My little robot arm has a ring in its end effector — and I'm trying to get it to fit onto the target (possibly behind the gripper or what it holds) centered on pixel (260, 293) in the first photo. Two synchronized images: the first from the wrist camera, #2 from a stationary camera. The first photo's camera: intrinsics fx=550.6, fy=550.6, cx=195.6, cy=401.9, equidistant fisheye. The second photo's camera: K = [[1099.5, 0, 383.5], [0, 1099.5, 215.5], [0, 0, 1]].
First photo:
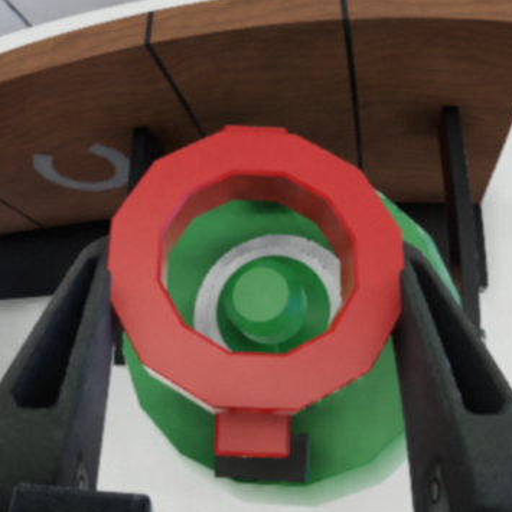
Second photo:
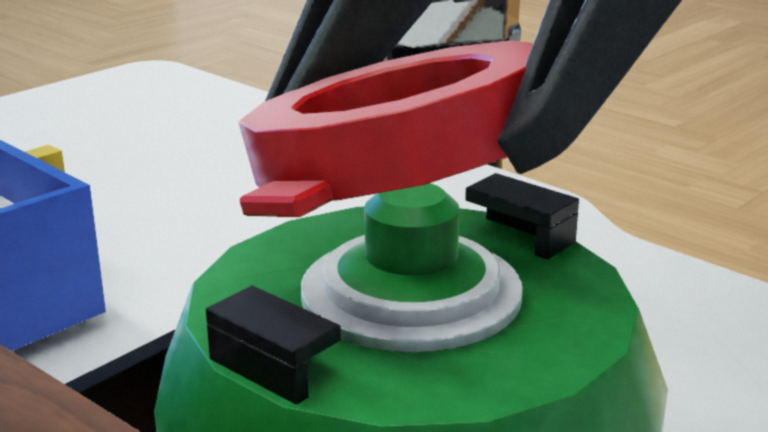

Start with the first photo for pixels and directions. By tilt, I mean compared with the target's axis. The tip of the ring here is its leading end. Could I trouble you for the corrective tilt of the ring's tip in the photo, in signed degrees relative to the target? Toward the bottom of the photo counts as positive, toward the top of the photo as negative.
-2°

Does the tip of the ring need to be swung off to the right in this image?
Yes.

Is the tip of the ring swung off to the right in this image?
No.

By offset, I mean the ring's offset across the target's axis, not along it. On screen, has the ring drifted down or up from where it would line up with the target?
Up
